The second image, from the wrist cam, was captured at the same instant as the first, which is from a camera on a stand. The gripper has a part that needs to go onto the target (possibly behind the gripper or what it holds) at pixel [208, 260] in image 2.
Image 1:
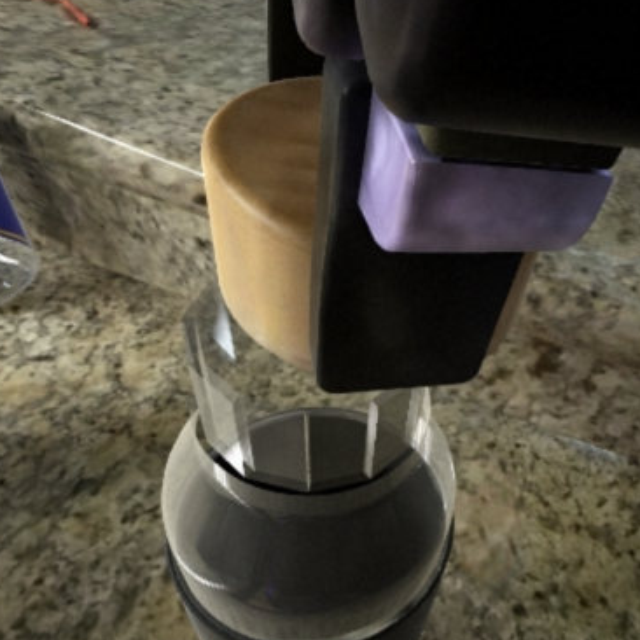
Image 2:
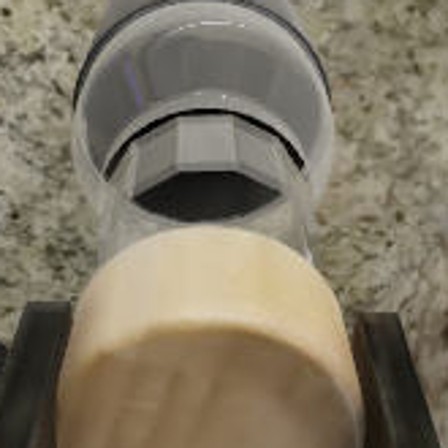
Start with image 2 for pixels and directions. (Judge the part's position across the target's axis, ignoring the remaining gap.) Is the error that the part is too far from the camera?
Yes

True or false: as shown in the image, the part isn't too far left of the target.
False

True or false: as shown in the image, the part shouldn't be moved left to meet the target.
True

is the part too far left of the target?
yes
